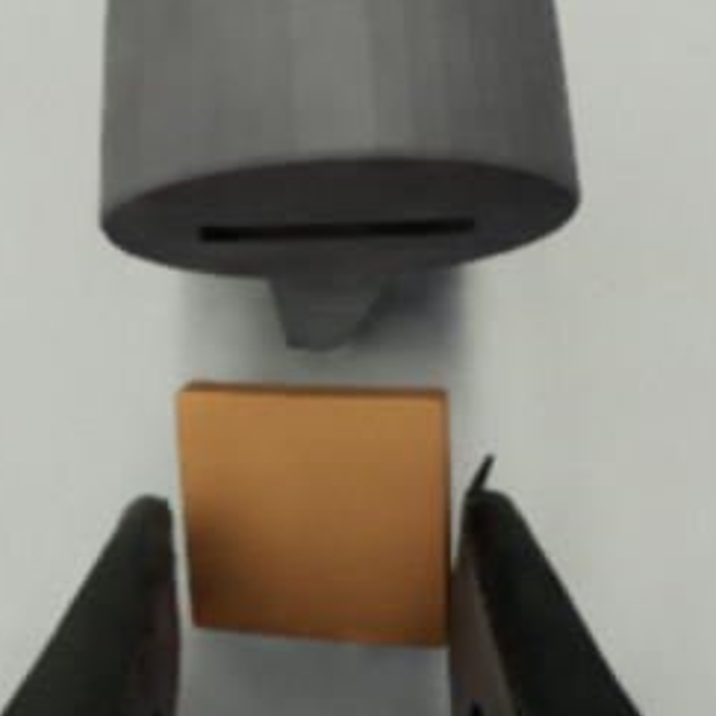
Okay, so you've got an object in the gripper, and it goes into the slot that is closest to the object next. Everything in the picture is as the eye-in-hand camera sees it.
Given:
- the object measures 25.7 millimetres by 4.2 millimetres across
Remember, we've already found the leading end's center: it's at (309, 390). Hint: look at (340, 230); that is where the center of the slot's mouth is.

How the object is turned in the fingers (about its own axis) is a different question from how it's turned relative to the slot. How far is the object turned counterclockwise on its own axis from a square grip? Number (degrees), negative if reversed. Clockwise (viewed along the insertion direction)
14

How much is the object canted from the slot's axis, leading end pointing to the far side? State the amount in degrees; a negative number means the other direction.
-22

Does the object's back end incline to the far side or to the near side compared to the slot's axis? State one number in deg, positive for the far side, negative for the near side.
22
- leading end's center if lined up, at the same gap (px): (348, 388)

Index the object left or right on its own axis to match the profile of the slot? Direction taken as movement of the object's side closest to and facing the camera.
right
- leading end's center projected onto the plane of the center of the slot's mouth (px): (302, 232)

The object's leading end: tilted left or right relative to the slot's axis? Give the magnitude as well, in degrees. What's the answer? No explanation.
0°
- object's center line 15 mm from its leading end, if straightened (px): (315, 549)
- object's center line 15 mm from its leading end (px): (316, 536)
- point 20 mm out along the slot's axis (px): (351, 438)
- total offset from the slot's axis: 3.7 mm
